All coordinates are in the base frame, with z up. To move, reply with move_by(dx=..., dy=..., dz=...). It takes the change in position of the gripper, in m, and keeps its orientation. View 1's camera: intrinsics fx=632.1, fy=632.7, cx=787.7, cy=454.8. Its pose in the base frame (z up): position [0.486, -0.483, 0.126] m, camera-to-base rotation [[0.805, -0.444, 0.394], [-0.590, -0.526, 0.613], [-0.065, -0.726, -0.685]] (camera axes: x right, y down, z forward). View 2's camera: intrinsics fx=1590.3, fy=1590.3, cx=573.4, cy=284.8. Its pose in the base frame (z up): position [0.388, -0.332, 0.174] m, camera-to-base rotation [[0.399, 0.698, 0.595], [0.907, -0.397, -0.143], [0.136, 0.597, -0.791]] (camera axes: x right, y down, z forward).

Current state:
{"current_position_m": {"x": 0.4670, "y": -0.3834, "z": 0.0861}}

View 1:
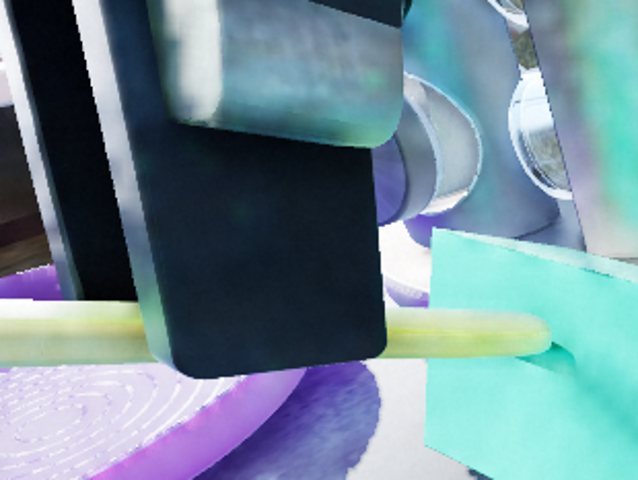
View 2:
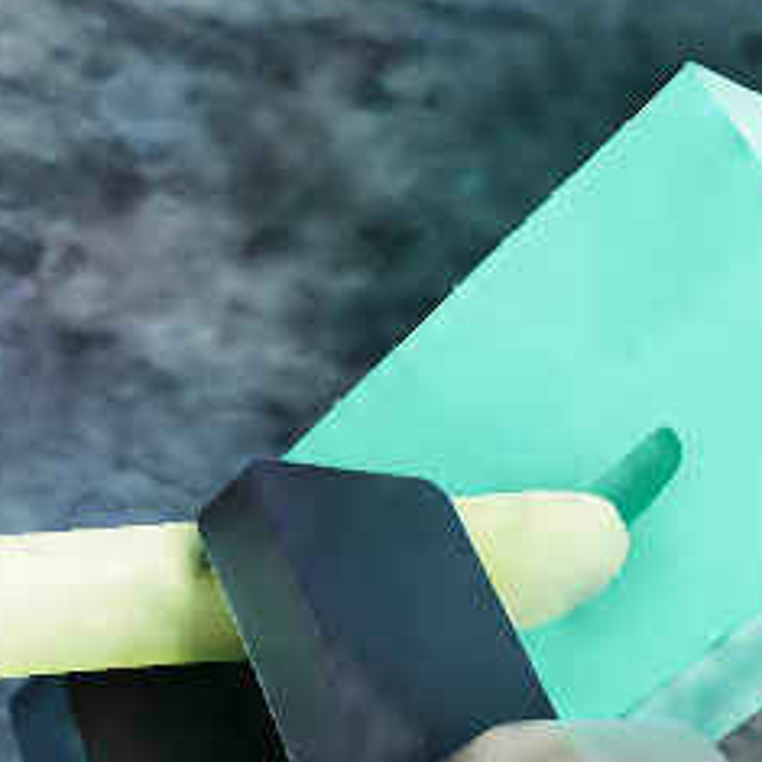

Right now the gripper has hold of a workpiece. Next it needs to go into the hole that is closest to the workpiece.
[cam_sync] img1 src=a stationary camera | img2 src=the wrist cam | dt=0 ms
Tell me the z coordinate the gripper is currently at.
0.0861
